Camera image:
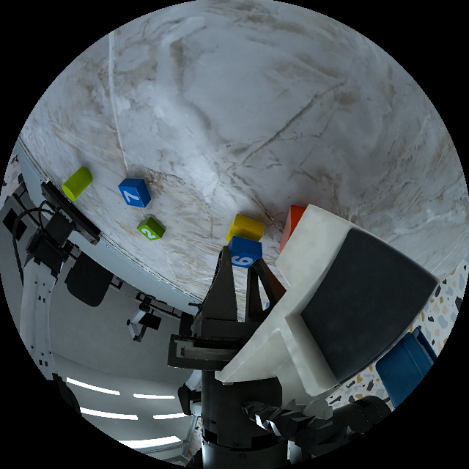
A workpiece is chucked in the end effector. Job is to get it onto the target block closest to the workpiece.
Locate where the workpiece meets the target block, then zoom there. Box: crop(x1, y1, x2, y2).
crop(200, 200, 300, 300)
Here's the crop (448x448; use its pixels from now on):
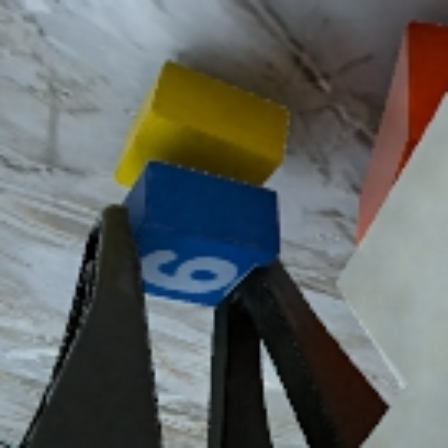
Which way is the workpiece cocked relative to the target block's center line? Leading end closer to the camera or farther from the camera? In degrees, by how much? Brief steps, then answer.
If it were straight, the workpiece would be seen about 57° from end-on
It's seen about 57° from end-on
Its rear end leans 57 - 57 = 0°
Answer: 0°
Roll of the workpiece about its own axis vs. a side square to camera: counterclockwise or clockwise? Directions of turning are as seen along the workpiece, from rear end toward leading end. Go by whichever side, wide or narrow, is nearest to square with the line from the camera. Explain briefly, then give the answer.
Across its leading end, its midline runs from (125, 193) to (249, 222)
Square to the camera, that would run from (122, 207) to (256, 209)
So it's rolled about 22° clockwise
Answer: Clockwise
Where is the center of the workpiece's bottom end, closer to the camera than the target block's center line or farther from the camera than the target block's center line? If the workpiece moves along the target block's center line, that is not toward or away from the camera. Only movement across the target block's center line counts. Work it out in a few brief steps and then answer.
Leading end at (189, 208), target block at (193, 174)
Gap along the axis ≈ 6.4 mm
Pushed straight on, it lands at (194, 183)
Its miss has a component of 8.5 px farther from the camera
Scale that way ≈ 2.71 px/mm
Offset = 8.5 / 2.71 = 3.1 mm
Answer: Farther
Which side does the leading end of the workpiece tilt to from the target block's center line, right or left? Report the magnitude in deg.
Left, 10°
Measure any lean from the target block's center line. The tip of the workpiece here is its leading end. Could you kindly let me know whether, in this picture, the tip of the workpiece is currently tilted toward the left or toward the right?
The tip is tilted toward the left.
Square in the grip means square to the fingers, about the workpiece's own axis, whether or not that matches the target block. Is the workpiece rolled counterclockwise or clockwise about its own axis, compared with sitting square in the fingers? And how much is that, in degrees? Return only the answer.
Clockwise, 1°
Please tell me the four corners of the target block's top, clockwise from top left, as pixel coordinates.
(149, 111), (284, 163), (229, 226), (111, 183)
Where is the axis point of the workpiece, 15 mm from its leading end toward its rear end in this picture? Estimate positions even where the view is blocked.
(188, 271)
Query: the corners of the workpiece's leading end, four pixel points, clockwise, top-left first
(149, 155), (280, 188), (222, 251), (105, 225)
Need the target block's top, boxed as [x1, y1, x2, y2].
[111, 111, 284, 226]
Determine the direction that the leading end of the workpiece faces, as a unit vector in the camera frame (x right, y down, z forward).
[0.04, -0.80, 0.60]
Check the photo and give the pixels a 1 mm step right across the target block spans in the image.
4.8
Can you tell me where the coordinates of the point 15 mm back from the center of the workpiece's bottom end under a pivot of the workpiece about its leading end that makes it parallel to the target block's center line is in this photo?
(175, 270)
